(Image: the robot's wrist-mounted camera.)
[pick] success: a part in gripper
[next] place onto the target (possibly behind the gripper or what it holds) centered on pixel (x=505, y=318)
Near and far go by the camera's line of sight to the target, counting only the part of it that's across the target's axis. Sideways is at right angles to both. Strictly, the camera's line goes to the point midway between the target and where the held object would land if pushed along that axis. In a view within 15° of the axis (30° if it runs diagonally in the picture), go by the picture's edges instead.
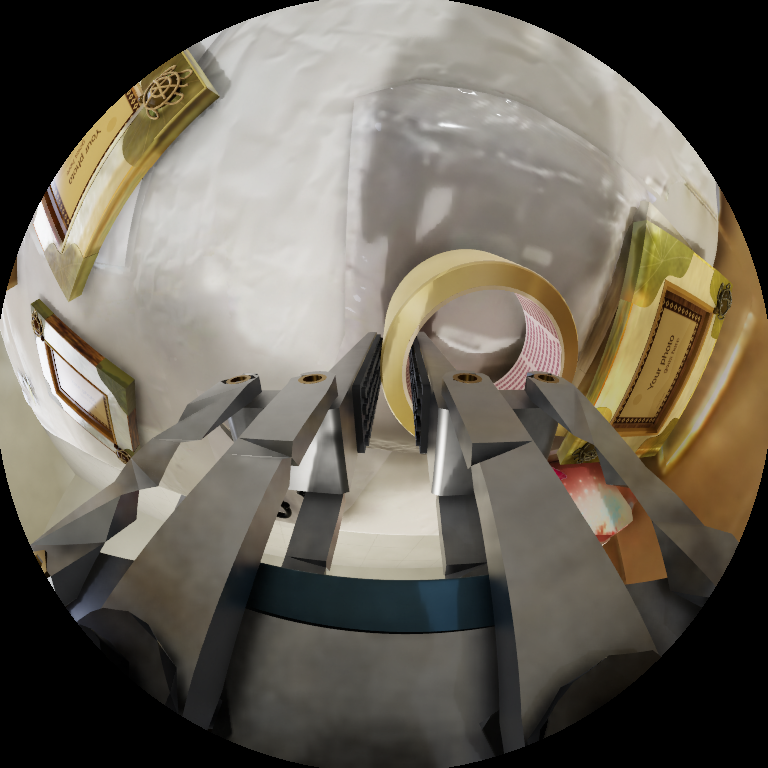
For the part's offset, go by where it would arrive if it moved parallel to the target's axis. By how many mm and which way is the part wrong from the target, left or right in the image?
24.5 mm left
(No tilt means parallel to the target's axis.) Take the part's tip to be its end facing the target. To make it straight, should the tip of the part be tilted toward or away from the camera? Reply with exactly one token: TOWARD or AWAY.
TOWARD
